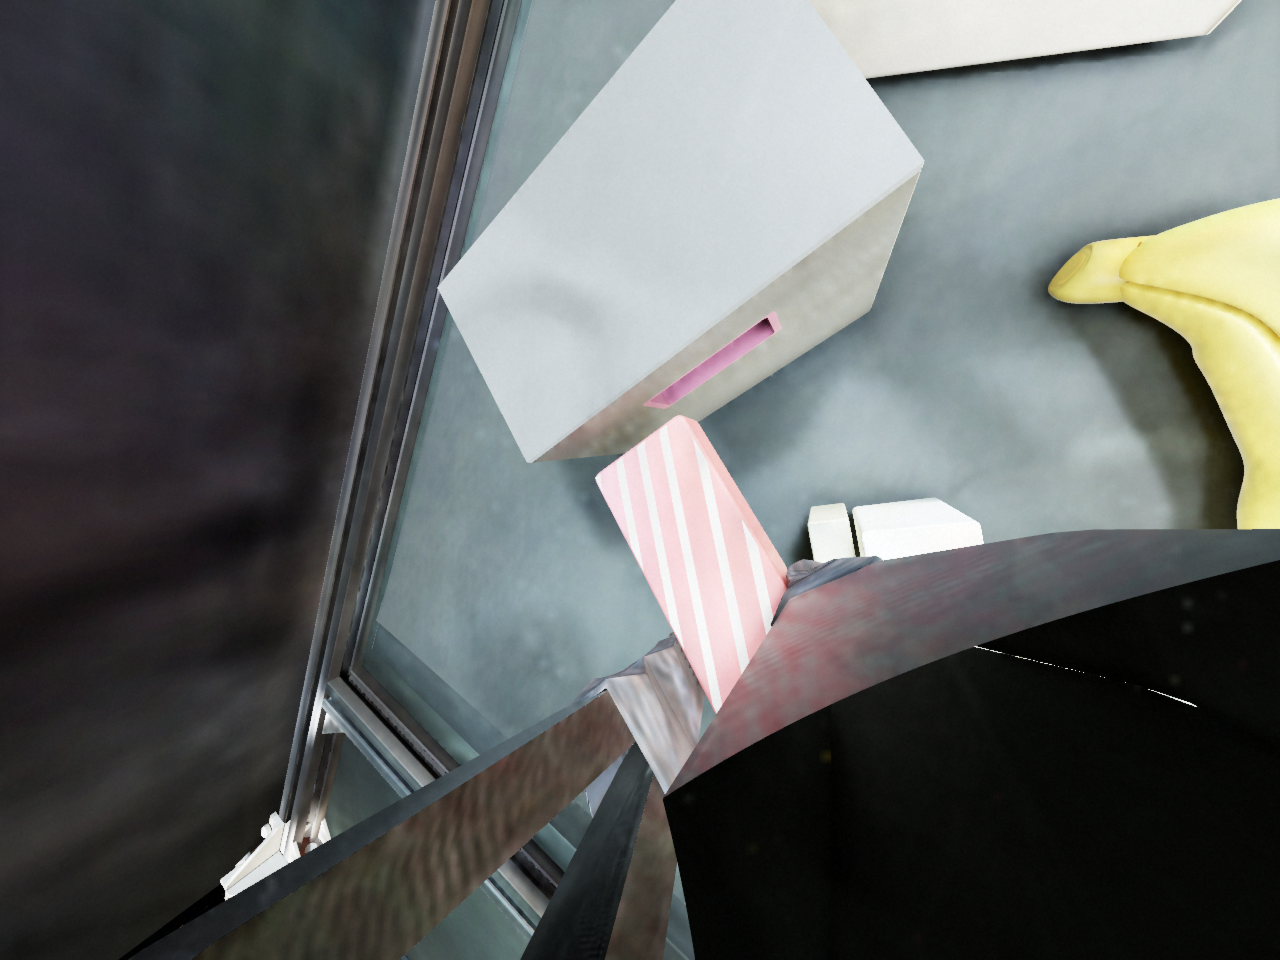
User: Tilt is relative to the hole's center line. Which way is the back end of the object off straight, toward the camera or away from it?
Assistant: Toward the camera, by 7°.
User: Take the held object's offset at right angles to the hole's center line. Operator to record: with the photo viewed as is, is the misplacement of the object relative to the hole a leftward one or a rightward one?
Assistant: Leftward
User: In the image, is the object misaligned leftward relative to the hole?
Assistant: Yes
